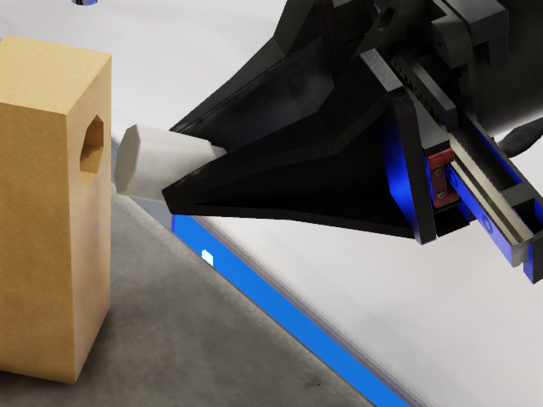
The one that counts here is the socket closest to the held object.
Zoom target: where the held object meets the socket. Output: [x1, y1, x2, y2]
[40, 80, 210, 250]
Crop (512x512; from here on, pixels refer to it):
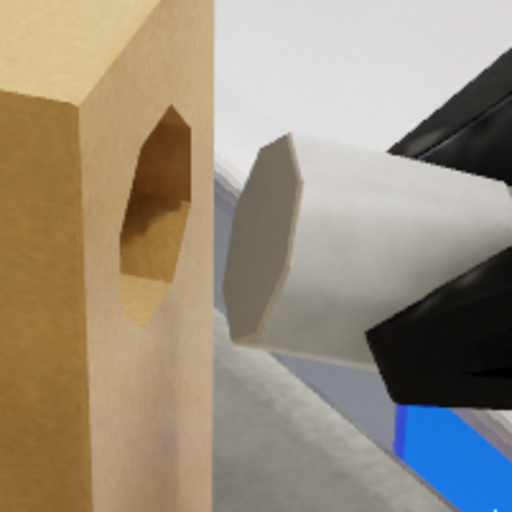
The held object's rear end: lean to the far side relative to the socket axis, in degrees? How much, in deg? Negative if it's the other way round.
29.9
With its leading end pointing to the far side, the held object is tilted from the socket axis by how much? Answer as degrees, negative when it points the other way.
-29.9
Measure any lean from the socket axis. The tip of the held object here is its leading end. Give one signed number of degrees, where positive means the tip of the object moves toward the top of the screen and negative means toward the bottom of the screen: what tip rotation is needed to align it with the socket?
-1.8
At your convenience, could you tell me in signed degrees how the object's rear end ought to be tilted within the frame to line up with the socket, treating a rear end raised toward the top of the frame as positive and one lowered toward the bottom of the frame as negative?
+1.8°
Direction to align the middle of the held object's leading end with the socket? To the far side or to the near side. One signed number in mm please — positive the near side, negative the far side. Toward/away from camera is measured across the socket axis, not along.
-0.4
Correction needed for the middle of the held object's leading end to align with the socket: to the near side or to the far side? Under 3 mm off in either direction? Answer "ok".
ok
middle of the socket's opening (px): [157, 218]
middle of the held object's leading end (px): [257, 237]
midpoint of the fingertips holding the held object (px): [360, 310]
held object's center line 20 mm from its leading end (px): [429, 275]
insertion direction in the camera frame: [-0.98, -0.18, 0.02]
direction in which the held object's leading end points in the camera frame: [-0.86, -0.18, -0.48]
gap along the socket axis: 11.1 mm
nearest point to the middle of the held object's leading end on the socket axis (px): [258, 237]
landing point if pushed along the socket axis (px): [156, 218]
